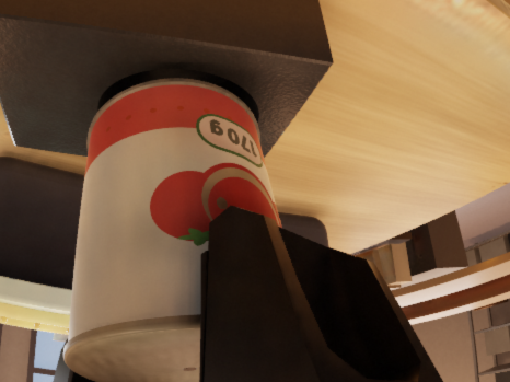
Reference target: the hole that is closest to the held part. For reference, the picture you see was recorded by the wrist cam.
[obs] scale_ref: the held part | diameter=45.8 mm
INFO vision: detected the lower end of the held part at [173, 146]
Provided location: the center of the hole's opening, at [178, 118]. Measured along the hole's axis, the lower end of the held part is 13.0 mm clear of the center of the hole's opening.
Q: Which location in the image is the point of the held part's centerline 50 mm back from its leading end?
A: [186, 327]
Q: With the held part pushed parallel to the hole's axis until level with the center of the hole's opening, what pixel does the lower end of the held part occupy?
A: [176, 105]
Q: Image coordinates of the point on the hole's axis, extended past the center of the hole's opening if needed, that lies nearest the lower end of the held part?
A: [176, 158]
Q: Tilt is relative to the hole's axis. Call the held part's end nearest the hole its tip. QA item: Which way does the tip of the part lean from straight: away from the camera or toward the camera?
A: The tip leans 17° away from the camera.
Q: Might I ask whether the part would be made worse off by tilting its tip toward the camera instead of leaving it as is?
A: No
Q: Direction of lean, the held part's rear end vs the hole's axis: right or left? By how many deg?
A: Right, 4°
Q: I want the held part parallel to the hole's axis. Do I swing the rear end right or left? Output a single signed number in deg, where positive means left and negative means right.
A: 4
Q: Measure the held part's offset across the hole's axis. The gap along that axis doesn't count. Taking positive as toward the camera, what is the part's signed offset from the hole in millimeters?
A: +7.2 mm
